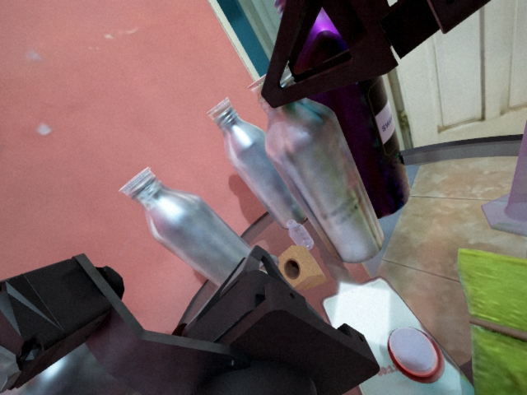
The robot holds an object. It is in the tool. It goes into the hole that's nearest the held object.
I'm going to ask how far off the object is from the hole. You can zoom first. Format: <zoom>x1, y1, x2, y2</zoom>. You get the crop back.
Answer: <zoom>240, 210, 340, 310</zoom>
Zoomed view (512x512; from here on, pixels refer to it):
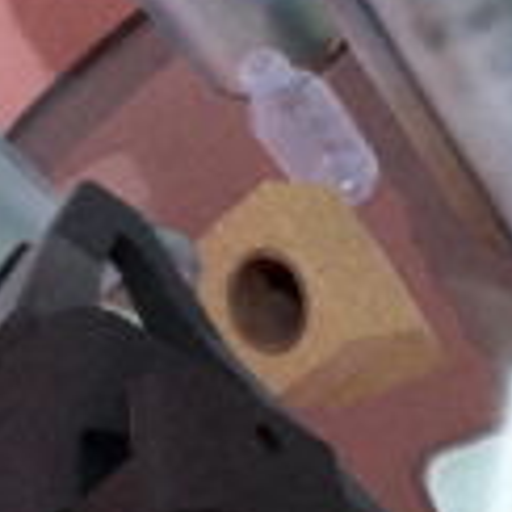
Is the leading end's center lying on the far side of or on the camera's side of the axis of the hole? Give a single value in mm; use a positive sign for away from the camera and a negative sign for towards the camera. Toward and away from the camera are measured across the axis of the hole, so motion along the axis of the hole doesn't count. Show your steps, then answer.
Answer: Leading end at [166, 276], hole at [266, 300]
Gap along the axis ≈ 35.4 mm
Pushed straight in, it lands at [271, 268]
Its miss has a component of 9.5 px towards the camera
Scale that way ≈ 3.66 px/mm
Offset = 9.5 / 3.66 = 2.6 mm
Final answer: -2.6
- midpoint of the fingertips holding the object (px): [77, 231]
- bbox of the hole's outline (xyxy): [232, 256, 302, 345]
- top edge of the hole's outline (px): [260, 256]
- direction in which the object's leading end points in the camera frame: [0.62, 0.43, 0.65]
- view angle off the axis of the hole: 36 degrees
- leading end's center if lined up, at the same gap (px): [160, 312]
